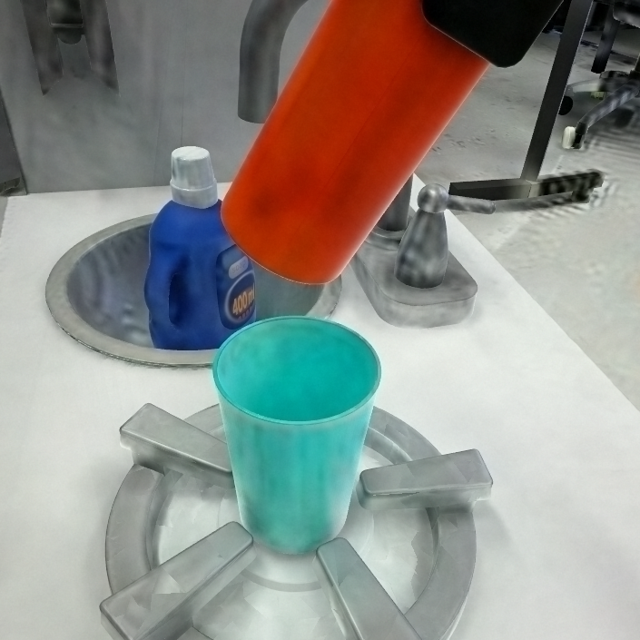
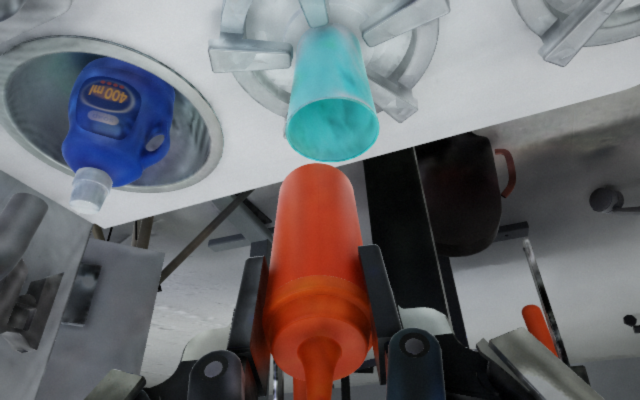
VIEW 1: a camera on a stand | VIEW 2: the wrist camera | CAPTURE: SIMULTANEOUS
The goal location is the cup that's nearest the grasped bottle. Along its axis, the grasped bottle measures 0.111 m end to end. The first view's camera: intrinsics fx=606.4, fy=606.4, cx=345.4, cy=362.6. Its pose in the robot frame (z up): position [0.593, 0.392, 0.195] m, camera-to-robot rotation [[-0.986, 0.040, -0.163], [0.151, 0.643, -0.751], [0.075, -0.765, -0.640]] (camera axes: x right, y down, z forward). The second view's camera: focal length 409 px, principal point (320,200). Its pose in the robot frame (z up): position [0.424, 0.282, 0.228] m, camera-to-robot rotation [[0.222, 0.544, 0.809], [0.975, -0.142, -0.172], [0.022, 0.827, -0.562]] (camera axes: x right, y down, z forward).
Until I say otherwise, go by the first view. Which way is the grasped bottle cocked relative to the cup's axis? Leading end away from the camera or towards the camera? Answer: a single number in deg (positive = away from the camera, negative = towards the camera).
4

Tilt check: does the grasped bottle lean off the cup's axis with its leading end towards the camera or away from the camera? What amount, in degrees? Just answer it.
4° away

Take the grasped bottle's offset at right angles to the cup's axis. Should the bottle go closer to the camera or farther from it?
Closer

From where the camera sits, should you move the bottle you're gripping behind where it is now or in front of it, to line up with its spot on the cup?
In front
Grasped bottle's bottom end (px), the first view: (281,239)
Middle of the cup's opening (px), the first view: (298,364)
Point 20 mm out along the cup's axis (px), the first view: (299,307)
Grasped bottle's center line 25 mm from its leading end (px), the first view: (328,160)
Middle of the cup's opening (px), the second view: (332,132)
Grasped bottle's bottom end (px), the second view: (316,195)
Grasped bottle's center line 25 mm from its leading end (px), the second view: (317,223)
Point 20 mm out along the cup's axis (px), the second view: (334,162)
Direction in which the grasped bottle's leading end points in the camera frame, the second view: [-0.02, -0.49, 0.87]
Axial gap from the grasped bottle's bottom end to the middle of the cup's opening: 35.2 mm
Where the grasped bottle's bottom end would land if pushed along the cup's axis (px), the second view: (315,141)
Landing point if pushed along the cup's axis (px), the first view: (281,343)

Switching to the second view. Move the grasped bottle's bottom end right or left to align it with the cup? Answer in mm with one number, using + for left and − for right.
-9.2

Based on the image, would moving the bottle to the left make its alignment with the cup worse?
Yes
